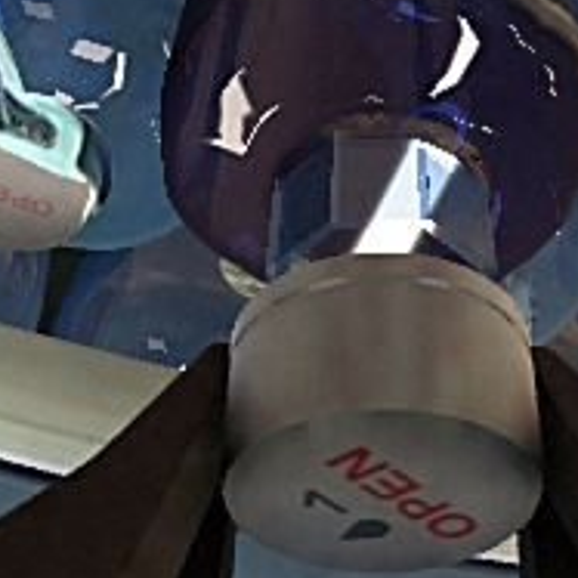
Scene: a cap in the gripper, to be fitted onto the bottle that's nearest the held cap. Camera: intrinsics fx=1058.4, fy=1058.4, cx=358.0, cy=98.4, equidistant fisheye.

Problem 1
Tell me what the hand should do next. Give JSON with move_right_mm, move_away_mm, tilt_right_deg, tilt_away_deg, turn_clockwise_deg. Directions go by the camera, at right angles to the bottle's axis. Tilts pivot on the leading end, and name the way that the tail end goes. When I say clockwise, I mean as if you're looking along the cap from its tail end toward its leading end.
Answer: {"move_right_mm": 0.2, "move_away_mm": -2.0, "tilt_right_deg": 0, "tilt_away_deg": -2, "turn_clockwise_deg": 0}
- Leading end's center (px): (380, 353)
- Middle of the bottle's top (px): (381, 304)
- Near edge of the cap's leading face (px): (379, 247)
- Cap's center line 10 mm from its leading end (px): (381, 427)
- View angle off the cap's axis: 50°
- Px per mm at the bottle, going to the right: 9.1
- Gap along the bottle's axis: 5.4 mm
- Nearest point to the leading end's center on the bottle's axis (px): (381, 340)
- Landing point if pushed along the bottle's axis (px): (380, 316)
